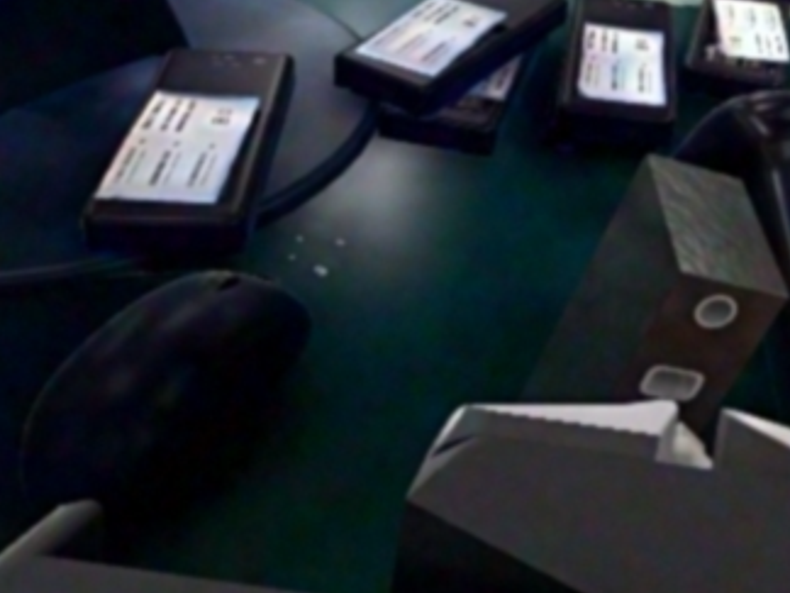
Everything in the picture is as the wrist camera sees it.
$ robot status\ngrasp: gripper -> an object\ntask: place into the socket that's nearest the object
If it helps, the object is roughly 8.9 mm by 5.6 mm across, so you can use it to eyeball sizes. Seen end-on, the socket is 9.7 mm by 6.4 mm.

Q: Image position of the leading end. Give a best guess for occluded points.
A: [689, 435]
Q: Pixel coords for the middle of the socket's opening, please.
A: [671, 383]
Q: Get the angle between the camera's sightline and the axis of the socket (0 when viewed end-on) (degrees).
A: 48.5°
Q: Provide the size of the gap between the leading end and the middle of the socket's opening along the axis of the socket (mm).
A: 18 mm
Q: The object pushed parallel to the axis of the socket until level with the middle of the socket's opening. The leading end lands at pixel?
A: [670, 360]
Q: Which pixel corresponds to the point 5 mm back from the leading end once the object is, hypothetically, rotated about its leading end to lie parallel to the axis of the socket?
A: [695, 458]
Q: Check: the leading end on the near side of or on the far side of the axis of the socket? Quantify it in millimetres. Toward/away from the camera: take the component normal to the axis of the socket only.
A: near side, 6 mm
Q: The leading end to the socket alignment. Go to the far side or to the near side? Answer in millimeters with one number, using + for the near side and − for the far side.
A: -6
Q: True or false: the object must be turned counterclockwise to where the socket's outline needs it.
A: True
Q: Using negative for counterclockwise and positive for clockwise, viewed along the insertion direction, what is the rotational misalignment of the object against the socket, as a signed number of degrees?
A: +25.2°
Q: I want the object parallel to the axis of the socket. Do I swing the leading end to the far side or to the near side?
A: near side
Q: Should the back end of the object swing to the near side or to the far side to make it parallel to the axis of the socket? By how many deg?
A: far side, 18.1°
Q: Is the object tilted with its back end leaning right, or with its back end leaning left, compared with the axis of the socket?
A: left
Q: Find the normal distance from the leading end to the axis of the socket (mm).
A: 6 mm
